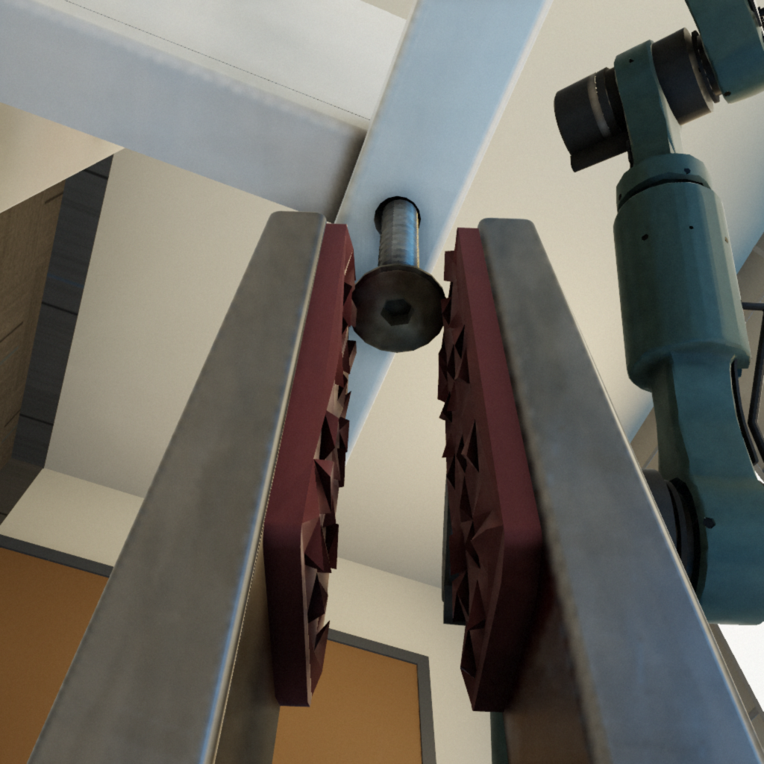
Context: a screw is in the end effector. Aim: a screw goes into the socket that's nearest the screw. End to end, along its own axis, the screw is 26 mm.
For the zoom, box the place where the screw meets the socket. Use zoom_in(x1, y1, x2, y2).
zoom_in(290, 120, 510, 340)
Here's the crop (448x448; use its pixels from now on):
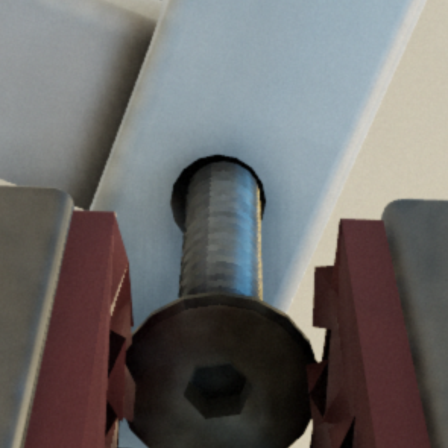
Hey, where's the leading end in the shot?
(222, 193)
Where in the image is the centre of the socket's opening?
(217, 202)
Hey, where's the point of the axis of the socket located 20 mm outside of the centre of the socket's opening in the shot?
(219, 305)
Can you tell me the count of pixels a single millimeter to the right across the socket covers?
14.8
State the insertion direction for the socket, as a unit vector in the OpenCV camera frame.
[0.01, -0.48, 0.88]
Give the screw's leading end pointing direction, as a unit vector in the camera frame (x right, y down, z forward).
[0.03, -0.58, 0.82]
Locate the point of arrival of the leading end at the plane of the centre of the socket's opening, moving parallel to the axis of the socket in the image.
(222, 180)
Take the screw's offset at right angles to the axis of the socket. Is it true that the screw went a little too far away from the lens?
No
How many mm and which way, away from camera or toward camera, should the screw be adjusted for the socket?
1.5 mm away from the camera.
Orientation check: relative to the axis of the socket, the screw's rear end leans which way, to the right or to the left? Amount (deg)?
1 degree left
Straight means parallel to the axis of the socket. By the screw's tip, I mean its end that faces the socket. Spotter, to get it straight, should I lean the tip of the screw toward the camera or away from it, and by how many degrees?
Away from the camera, 6°
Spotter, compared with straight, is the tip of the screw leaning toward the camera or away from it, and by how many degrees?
Toward the camera, 6°
